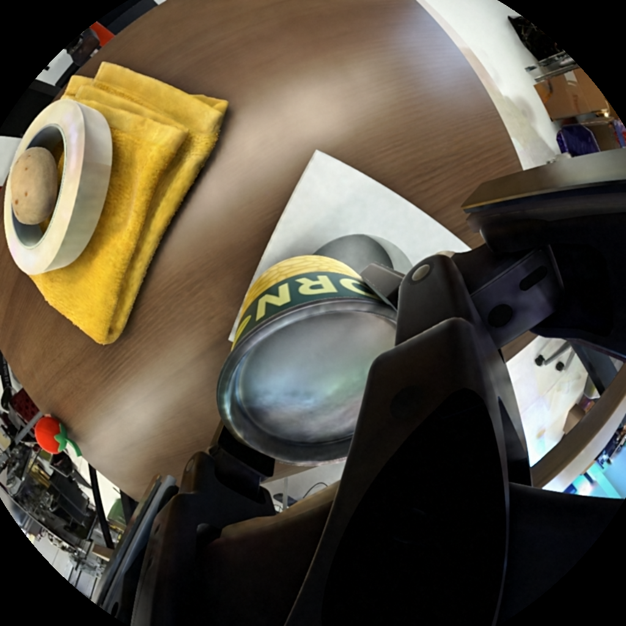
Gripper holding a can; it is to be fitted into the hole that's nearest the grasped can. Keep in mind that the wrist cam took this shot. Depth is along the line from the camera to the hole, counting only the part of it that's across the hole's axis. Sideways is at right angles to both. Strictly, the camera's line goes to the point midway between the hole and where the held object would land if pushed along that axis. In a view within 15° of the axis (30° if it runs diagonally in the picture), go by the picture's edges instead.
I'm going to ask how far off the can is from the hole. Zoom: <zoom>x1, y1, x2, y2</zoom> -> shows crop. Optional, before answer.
<zoom>150, 80, 470, 400</zoom>
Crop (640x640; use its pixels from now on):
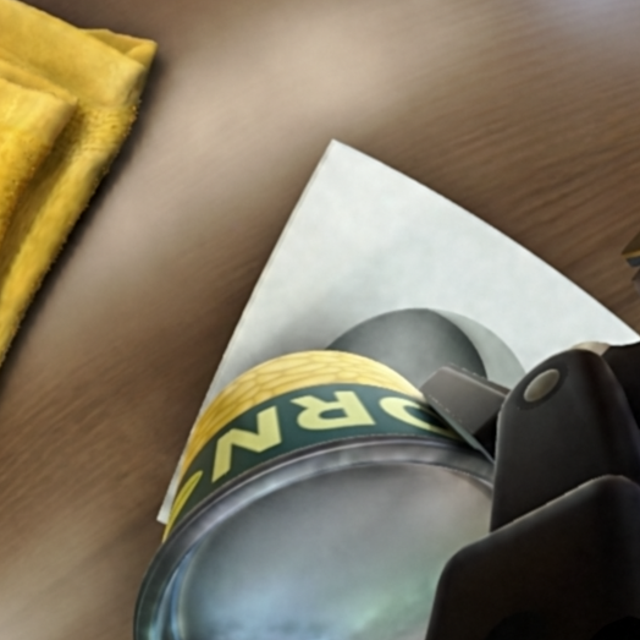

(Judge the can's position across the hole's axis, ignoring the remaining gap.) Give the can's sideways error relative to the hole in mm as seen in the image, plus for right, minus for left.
-26.3 mm

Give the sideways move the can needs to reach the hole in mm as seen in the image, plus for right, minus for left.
+26.3 mm

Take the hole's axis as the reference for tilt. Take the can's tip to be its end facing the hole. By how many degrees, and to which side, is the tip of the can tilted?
2° to the left

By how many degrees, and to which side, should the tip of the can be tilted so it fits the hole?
2° to the right

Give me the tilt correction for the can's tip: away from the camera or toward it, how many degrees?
Away from the camera, 6°

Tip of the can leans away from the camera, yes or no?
No
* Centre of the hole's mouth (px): (419, 440)
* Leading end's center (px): (317, 482)
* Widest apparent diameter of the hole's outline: 257 px
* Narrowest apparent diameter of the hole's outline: 238 px
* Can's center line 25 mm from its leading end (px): (334, 539)
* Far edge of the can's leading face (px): (364, 575)
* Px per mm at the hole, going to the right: 4.1
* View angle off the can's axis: 28 deg
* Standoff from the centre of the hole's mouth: 3.6 mm
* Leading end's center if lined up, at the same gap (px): (423, 445)
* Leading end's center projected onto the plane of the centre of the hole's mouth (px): (317, 476)
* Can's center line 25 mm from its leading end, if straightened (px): (324, 532)
